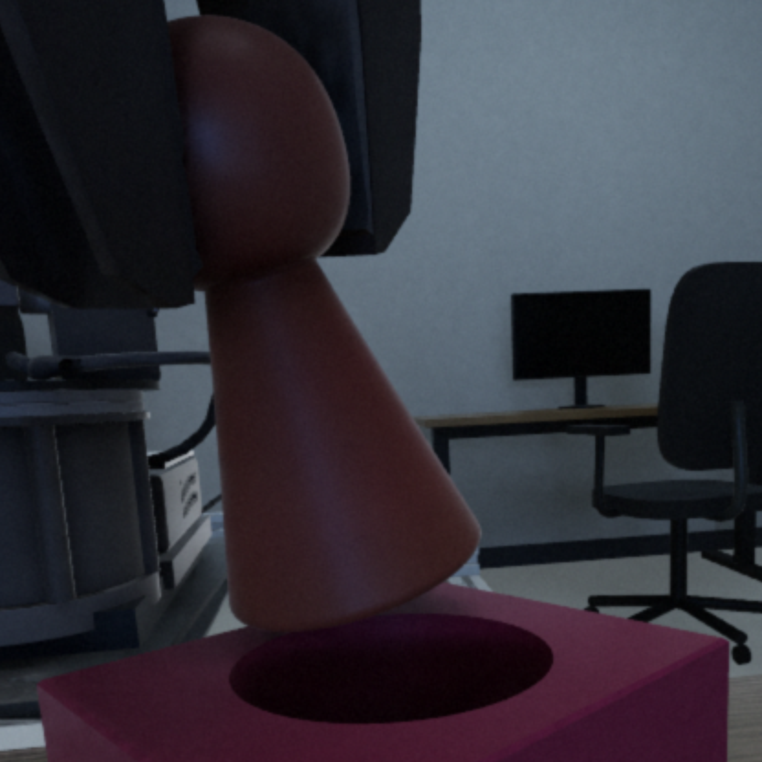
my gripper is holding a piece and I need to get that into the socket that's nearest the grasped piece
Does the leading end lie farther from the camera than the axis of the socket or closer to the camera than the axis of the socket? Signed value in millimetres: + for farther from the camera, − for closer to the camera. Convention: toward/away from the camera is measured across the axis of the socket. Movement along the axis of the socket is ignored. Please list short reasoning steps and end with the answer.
Leading end at (357, 567), socket at (392, 657)
Gap along the axis ≈ 7.8 mm
Pushed straight in, it lands at (361, 617)
Its miss has a component of 41.9 px farther from the camera
Scale that way ≈ 2.11 px/mm
Offset = 41.9 / 2.11 = 19.9 mm
Answer: 19.9
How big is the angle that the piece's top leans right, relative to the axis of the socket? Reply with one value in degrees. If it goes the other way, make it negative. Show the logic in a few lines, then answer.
Leading end at (357, 567)
50 mm back along its center line: (242, 223)
If it were straight, that would be at (333, 218)
The difference has a component of 86.5 px left
At about 7.52 px/mm, that's 86.5 / 7.52 = 11.5 mm
Its top leans asin(11.5 / 50) = 13° that way, so its leading end points right
Answer: -13
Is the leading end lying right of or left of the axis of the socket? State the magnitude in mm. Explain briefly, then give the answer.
Leading end at (357, 567), socket at (392, 657)
Gap along the axis ≈ 7.8 mm
Pushed straight in, it lands at (361, 617)
Its miss has a component of 28.5 px left
Scale that way ≈ 7.13 px/mm
Offset = 28.5 / 7.13 = 4.0 mm
Answer: 4.0 mm left
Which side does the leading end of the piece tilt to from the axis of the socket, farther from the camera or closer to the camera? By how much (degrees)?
10 deg farther
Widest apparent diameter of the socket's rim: 324 px
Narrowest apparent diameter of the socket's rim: 108 px
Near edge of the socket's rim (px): (400, 722)
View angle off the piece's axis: 69 deg
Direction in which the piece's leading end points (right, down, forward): [0.26, 0.90, 0.35]
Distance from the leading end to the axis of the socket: 20.3 mm
